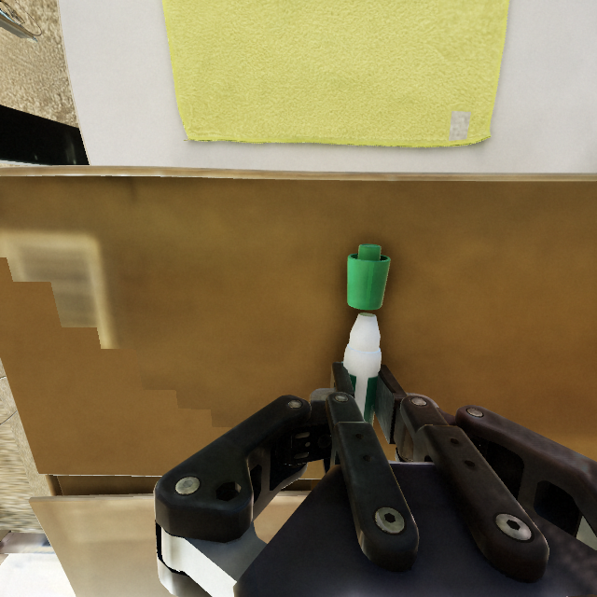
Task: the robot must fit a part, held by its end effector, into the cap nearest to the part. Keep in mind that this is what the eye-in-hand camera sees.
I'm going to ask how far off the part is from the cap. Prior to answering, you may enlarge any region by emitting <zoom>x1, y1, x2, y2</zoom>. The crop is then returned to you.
<zoom>290, 270, 440, 420</zoom>
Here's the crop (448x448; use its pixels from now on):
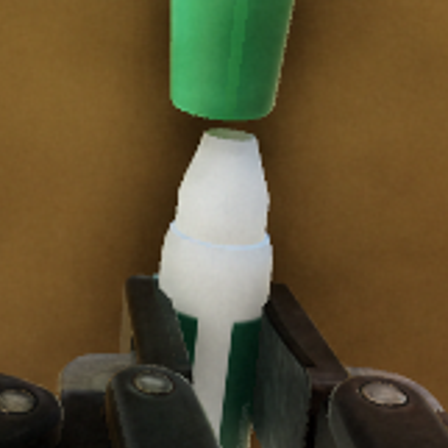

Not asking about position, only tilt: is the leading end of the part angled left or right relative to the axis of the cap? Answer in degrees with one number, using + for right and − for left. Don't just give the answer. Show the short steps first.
Leading end at (230, 134)
30 mm back along its center line: (210, 308)
If it were straight, that would be at (213, 297)
The difference has a component of 2.5 px left
At about 6.04 px/mm, that's 2.5 / 6.04 = 0.4 mm
Its tail end leans asin(0.4 / 30) = 1° that way, so its leading end points right
Final answer: 1

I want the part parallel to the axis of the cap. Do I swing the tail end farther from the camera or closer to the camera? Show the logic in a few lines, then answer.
Leading end at (230, 134)
30 mm back along its center line: (210, 308)
If it were straight, that would be at (213, 297)
The difference has a component of 13.1 px closer to the camera
At about 3.04 px/mm, that's 13.1 / 3.04 = 4.3 mm
Its tail end leans asin(4.3 / 30) = 8° that way, so its leading end points farther from the camera
Final answer: farther

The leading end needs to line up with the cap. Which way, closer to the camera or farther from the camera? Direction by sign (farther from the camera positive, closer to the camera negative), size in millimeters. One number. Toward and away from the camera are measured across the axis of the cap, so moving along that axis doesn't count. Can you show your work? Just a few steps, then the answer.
Leading end at (230, 134), cap at (221, 103)
Gap along the axis ≈ 5.1 mm
Pushed straight in, it lands at (233, 105)
Its miss has a component of 0.7 px closer to the camera
Scale that way ≈ 1.99 px/mm
Offset = 0.7 / 1.99 = 0.4 mm
Final answer: 0.4

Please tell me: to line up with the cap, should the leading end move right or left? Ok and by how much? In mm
1.9 mm left

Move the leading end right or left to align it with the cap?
left

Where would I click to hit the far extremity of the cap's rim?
(223, 89)

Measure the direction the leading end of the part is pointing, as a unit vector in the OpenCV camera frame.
[0.07, -0.98, -0.18]

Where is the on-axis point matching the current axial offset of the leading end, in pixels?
(218, 132)

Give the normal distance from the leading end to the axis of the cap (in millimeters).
2.0

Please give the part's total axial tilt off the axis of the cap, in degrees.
8
